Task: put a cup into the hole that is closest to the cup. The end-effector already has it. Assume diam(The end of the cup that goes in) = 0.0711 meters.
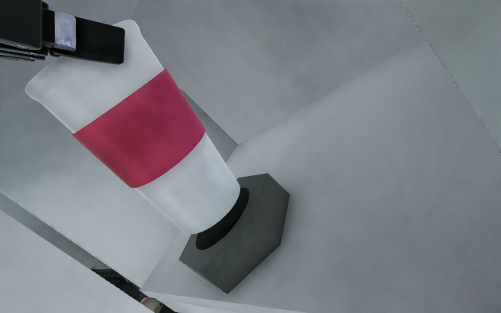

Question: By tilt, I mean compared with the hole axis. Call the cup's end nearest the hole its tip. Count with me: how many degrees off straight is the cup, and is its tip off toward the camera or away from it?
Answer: 9.7 degrees, away from the camera.
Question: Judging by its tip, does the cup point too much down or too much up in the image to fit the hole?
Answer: down
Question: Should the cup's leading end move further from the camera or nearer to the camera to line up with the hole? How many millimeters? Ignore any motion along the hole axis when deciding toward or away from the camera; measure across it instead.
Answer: Can't tell exactly from this view: somewhere between 5.0 mm nearer and 7.0 mm further. A closer look or another angle would help.
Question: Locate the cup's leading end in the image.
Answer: (210, 205)
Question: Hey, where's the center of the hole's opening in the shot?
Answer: (222, 216)
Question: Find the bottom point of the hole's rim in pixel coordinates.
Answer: (196, 247)
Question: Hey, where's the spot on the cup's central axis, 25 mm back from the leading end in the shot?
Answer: (194, 187)
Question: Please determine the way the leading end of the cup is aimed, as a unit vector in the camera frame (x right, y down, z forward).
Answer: [0.52, 0.75, 0.40]
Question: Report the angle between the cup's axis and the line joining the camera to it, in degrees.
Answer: 63.5°
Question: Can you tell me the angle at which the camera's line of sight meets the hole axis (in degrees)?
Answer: 69.8°
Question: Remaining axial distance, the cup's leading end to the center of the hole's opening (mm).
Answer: 16.1 mm
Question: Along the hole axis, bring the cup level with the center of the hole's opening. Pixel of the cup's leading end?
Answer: (222, 216)
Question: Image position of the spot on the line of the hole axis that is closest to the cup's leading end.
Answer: (209, 206)
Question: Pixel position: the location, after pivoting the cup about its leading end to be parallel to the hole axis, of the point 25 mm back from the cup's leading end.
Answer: (190, 189)
